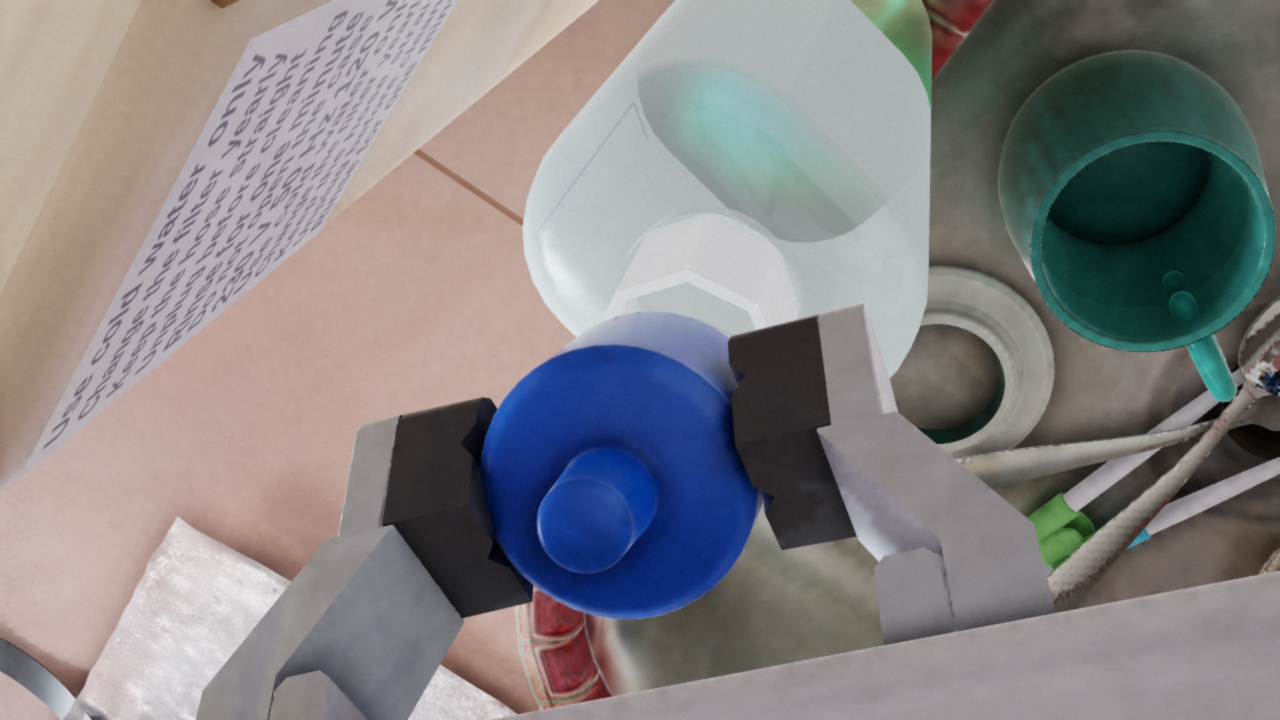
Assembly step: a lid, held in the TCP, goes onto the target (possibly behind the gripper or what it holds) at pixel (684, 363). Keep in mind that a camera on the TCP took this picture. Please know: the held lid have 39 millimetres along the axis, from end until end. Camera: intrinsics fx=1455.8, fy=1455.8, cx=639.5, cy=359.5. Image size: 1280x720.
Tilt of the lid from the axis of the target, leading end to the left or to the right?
Right
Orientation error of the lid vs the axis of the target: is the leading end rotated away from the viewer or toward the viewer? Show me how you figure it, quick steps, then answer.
If it were straight, the lid would be seen about 29° from end-on
It's seen about 17° from end-on
Its tail end leans 29 - 17 = 12° toward the viewer, so its leading end points away from the viewer
Final answer: Away
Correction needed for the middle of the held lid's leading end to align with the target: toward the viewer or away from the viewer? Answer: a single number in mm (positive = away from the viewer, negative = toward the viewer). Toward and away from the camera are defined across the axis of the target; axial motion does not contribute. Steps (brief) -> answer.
Leading end at [656, 432], target at [684, 363]
Gap along the axis ≈ 6.6 mm
Pushed straight on, it lands at [666, 407]
Its miss has a component of 47.8 px away from the viewer
Scale that way ≈ 7.42 px/mm
Offset = 47.8 / 7.42 = 6.4 mm
Final answer: -6.4
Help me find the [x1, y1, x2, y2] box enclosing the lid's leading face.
[537, 310, 779, 550]
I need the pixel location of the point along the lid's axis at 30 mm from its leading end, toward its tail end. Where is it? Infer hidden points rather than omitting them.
[600, 504]
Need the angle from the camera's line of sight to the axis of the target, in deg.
26°
